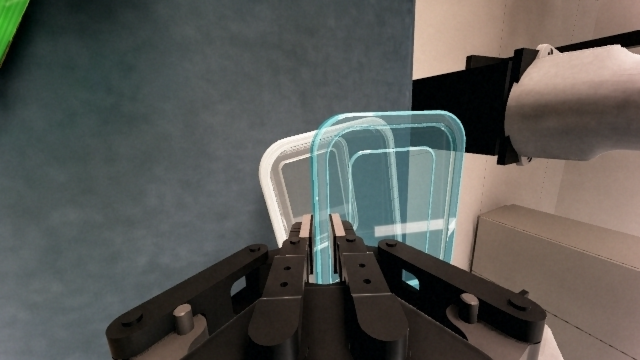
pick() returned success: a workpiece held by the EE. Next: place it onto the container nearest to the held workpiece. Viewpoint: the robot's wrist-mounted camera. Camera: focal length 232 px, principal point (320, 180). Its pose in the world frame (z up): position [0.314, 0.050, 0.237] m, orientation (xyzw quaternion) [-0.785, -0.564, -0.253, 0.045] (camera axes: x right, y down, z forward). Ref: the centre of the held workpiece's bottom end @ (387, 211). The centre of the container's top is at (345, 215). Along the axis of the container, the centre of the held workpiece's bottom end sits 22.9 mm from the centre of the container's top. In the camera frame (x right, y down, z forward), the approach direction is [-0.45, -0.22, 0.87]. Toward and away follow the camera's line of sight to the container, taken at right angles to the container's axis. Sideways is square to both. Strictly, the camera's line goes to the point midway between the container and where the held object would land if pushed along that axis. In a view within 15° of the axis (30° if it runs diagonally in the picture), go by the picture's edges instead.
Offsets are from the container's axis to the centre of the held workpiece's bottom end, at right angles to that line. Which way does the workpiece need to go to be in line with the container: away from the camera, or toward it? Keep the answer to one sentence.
It needs to go toward the camera.
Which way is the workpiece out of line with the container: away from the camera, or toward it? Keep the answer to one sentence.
It is out of line away from the camera.
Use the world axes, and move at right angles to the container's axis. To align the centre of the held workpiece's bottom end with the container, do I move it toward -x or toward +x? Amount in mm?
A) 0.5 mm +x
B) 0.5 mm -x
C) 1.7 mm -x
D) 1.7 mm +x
D
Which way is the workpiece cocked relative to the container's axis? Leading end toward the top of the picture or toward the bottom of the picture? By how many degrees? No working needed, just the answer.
up, 6 degrees
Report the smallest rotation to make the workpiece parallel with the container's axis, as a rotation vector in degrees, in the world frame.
[-10, 3, 0]
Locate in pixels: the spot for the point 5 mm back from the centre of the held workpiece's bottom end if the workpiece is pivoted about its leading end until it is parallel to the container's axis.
(392, 213)
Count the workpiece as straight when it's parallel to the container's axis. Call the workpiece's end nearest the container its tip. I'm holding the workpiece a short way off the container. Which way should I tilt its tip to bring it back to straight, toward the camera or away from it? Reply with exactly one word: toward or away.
toward
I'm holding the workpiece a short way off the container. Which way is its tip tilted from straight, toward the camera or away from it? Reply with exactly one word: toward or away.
away
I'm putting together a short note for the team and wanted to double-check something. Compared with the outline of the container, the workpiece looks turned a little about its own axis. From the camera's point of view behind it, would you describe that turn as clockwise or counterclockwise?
Clockwise
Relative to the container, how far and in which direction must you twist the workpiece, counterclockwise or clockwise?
Twist it 10° counterclockwise.
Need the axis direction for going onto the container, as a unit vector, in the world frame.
[0.00, 0.00, -1.00]
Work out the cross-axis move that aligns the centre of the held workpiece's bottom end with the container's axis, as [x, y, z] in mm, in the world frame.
[1.7, -24.1, 0.0]
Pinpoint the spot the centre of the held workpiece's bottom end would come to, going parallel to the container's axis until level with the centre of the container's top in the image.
(368, 202)
